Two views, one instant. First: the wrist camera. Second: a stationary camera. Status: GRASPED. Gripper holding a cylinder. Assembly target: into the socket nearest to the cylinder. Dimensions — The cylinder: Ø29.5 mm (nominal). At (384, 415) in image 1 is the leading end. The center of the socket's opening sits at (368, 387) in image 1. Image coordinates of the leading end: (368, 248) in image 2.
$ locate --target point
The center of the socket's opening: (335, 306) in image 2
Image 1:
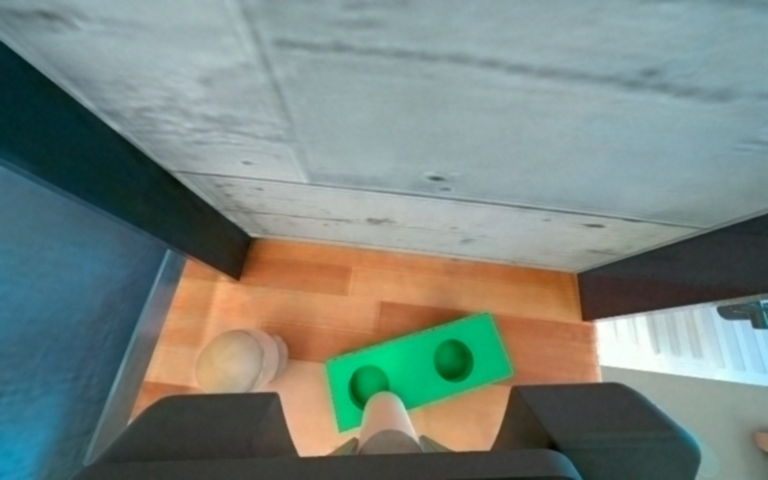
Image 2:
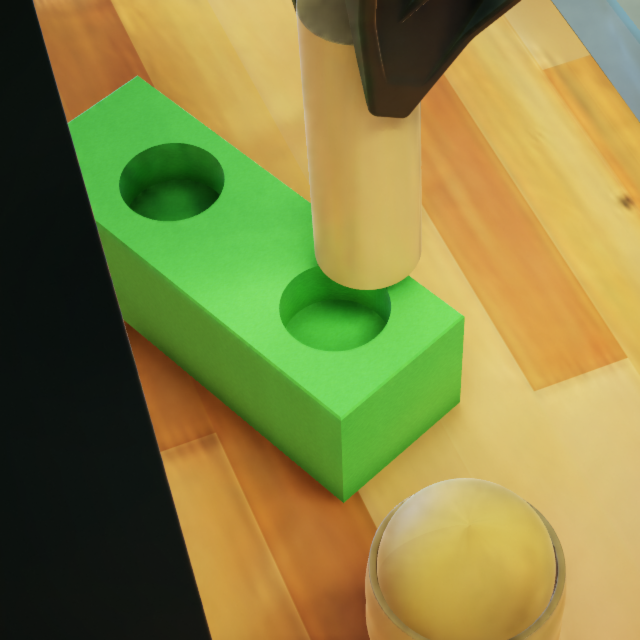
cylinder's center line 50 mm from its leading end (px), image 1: (387, 438)
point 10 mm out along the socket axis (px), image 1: (368, 390)
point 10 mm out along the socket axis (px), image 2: (334, 283)
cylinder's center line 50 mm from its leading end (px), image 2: (362, 121)
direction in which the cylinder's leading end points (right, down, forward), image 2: [0.05, 0.62, 0.79]
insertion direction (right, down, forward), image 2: [0.03, 0.61, 0.79]
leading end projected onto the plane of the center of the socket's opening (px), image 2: (368, 254)
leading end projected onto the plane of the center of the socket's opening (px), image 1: (384, 414)
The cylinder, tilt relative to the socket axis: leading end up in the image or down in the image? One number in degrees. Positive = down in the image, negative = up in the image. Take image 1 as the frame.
0.9
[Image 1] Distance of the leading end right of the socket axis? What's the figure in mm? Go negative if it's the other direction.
12
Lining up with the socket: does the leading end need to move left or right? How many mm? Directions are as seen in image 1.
left, 12 mm
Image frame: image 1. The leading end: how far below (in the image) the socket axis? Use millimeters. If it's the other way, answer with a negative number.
17
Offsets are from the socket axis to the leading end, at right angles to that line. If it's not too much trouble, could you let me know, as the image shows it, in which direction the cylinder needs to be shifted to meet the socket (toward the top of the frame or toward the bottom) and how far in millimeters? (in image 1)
Toward the top of the frame, 17 mm
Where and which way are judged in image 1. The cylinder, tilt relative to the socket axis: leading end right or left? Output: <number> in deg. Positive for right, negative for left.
-0.6
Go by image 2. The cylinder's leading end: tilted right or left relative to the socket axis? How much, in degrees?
right, 1.1°
